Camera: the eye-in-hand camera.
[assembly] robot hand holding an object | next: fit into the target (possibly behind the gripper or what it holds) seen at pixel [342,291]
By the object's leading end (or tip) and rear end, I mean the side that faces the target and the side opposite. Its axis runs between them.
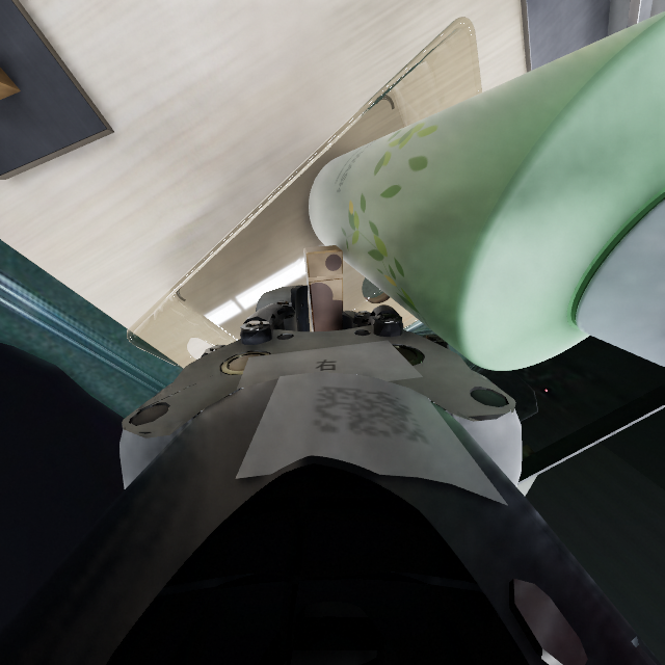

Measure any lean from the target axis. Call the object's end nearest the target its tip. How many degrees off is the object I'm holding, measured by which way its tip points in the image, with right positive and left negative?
4°
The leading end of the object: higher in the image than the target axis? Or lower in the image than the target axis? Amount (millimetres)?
lower, 13.3 mm
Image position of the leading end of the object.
[324, 312]
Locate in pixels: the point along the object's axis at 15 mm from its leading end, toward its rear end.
[328, 322]
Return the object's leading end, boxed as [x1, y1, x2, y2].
[302, 244, 339, 362]
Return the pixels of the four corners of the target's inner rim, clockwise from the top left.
[125, 338], [469, 14], [499, 258], [284, 418]
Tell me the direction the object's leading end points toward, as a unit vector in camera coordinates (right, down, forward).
[-0.22, -0.53, 0.82]
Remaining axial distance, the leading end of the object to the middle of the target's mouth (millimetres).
4.7 mm
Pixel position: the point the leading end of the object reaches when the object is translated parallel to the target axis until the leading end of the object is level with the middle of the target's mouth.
[322, 309]
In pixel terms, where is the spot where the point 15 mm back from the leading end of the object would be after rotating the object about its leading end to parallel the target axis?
[329, 322]
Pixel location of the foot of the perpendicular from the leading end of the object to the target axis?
[344, 294]
